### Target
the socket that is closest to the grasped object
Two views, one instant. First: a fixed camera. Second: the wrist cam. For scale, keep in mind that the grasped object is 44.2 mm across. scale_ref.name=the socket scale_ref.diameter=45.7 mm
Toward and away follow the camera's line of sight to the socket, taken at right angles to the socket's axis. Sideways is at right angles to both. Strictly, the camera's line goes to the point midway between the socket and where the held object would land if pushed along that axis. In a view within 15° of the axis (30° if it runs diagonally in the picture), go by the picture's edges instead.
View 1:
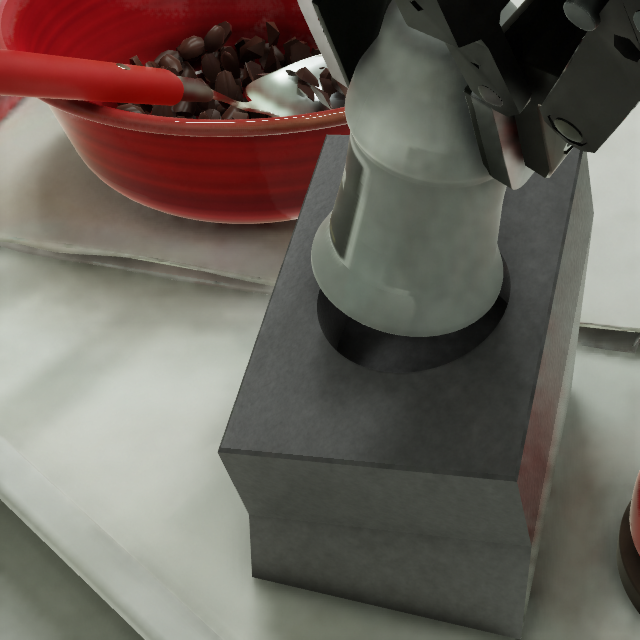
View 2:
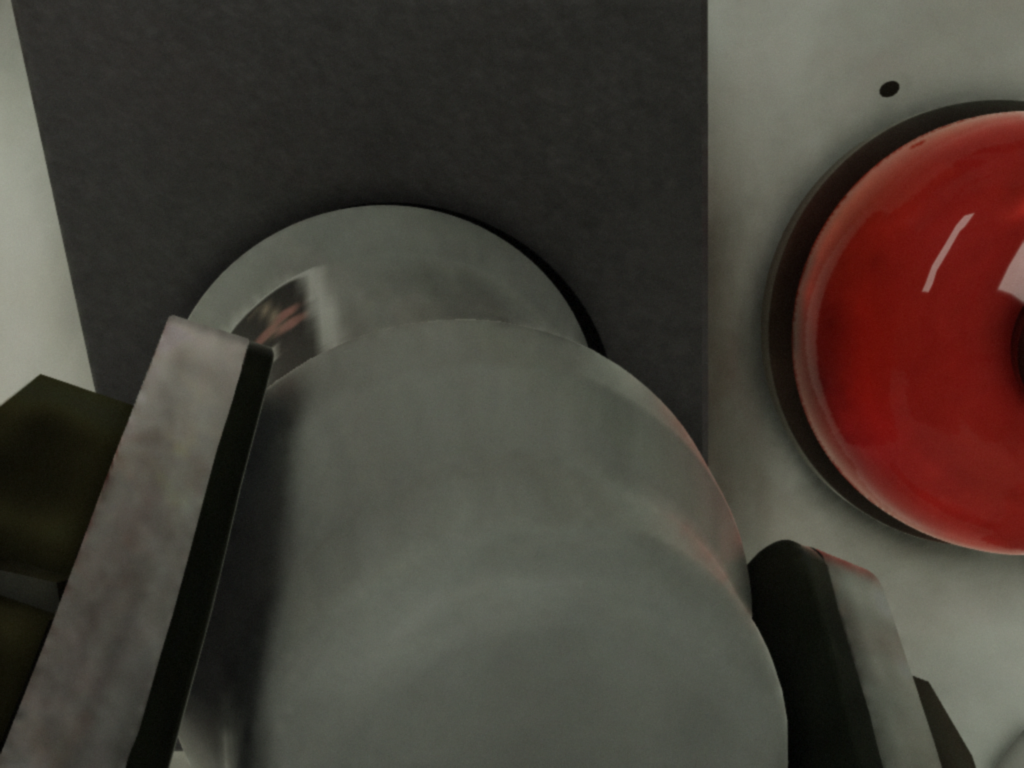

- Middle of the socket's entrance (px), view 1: x=412, y=293
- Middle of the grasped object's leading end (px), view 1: x=406, y=266
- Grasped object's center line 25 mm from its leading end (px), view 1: x=423, y=186
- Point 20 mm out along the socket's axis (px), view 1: x=396, y=236
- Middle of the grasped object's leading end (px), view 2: x=384, y=420
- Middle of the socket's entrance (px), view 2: x=403, y=407
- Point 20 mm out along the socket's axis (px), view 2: x=368, y=496
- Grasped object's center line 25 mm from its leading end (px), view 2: x=415, y=501
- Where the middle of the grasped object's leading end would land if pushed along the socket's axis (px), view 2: x=396, y=391
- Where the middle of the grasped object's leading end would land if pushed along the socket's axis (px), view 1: x=411, y=286

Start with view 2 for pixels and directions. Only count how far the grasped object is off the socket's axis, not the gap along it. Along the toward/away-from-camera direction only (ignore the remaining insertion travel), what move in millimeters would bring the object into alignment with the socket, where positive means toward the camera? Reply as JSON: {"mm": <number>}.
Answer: {"mm": -1.4}

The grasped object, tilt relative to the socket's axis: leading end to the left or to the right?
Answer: Left

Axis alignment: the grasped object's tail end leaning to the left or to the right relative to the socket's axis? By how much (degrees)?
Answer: 12° right

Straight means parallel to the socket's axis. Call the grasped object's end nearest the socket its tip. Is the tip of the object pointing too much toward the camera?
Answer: No

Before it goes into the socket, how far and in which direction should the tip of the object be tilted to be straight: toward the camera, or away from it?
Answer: 15° toward the camera

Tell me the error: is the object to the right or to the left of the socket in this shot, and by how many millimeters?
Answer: To the left, 1.4 millimeters

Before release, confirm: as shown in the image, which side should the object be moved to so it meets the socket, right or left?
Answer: Right
